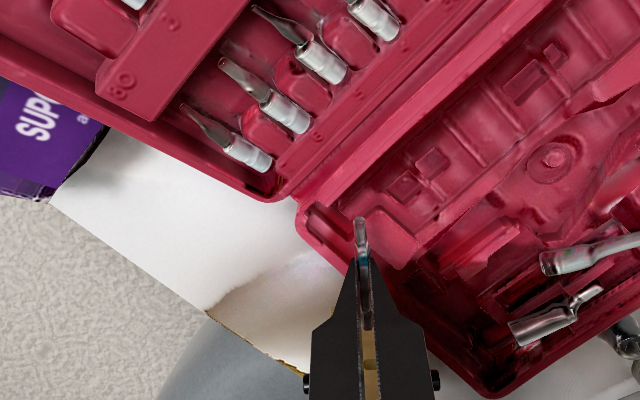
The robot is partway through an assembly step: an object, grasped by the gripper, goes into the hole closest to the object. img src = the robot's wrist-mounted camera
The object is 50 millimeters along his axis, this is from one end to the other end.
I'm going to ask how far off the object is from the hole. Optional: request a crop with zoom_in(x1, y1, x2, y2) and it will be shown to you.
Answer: zoom_in(250, 220, 420, 390)
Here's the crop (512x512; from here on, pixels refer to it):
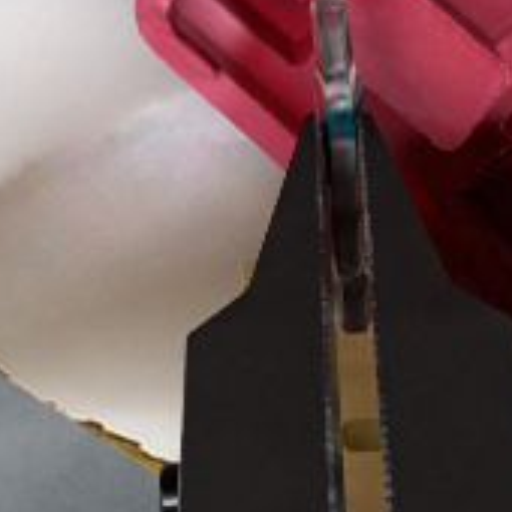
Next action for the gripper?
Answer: Tilt the object's tail end 13 degrees farther from the camera, pivoting on its leading end. Then slide it straight in.
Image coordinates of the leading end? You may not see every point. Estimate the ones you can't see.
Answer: (354, 321)
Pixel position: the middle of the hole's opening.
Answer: (363, 434)
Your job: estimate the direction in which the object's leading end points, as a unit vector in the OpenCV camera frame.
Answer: [0.10, 0.82, 0.57]
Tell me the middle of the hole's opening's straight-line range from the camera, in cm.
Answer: 18.8 cm
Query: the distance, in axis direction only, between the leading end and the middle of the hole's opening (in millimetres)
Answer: 18
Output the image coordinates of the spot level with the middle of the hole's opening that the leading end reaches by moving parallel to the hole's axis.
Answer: (364, 437)
